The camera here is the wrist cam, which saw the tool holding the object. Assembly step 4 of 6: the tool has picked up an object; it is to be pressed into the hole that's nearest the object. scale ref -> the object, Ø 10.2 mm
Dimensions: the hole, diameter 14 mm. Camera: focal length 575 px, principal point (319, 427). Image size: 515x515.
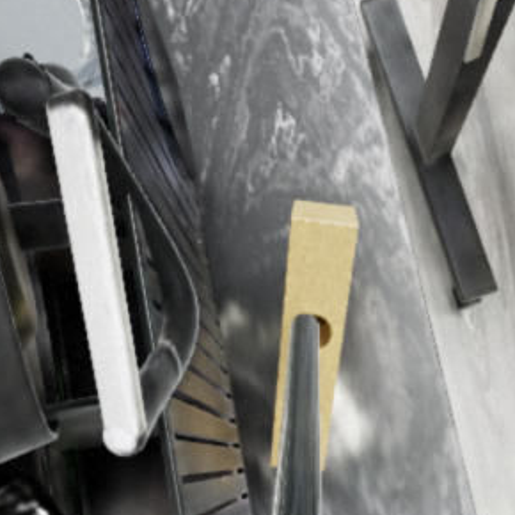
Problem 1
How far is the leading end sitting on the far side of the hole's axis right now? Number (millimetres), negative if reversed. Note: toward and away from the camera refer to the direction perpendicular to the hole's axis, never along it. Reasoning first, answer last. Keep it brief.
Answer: Leading end at (304, 326), hole at (312, 332)
Gap along the axis ≈ 3.0 mm
Pushed straight in, it lands at (304, 323)
Its miss has a component of 8.4 px toward the camera
Scale that way ≈ 2.55 px/mm
Offset = 8.4 / 2.55 = 3.3 mm
Answer: -3.3

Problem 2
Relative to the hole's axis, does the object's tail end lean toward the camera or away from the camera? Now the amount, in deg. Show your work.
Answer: If it were straight, the object would be seen about 21° from end-on
It's seen about 22° from end-on
Its tail end leans 22 - 21 = 1° away from the camera, so its leading end points toward the camera
Answer: away, 1°
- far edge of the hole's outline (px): (311, 350)
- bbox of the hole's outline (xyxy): [294, 314, 331, 350]
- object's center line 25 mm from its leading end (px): (303, 355)
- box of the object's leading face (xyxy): [290, 313, 318, 339]
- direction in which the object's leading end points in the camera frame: [-0.01, -0.53, 0.85]
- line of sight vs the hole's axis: 22°
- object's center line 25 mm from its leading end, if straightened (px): (302, 354)
